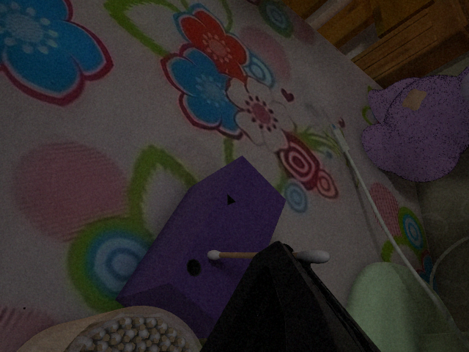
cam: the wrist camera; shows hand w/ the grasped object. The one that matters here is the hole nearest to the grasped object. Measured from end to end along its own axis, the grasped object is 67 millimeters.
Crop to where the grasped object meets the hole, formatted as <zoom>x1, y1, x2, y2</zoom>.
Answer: <zoom>150, 190, 250, 290</zoom>
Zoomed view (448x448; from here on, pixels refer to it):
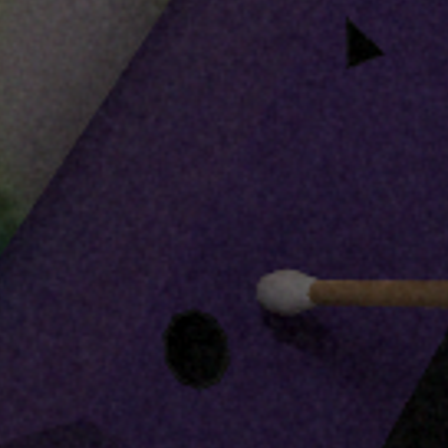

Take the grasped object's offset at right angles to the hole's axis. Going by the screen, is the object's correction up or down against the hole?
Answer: The correction is down on the screen.

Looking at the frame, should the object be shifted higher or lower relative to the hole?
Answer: Lower

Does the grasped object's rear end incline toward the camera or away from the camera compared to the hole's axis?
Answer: toward

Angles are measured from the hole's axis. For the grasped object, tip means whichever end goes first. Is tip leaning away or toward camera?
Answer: away

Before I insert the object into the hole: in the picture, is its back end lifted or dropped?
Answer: Dropped

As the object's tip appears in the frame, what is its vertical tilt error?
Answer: Tip tilted up

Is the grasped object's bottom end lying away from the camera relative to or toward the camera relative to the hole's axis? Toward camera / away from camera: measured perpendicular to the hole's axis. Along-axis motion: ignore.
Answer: away

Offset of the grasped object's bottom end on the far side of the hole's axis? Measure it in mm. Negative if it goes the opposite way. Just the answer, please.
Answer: +5.9

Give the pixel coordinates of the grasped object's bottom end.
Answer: (264, 291)

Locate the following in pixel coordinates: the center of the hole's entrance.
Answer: (196, 348)

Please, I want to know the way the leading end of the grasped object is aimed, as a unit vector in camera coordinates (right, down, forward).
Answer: [-0.56, 0.16, 0.81]

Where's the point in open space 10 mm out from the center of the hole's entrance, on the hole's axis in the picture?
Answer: (258, 328)

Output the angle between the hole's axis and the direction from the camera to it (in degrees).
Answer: 35 deg

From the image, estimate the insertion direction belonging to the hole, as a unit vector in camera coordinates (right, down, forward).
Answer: [-0.63, 0.36, 0.69]

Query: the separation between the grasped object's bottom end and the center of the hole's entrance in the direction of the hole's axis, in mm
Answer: 4.9 mm

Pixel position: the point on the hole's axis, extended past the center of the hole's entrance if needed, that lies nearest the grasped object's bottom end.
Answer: (226, 338)

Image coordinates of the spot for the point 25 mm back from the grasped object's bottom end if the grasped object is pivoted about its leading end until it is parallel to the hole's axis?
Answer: (436, 229)

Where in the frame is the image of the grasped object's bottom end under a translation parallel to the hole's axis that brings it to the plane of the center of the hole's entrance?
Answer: (234, 302)

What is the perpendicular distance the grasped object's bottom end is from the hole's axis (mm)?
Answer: 6.6 mm
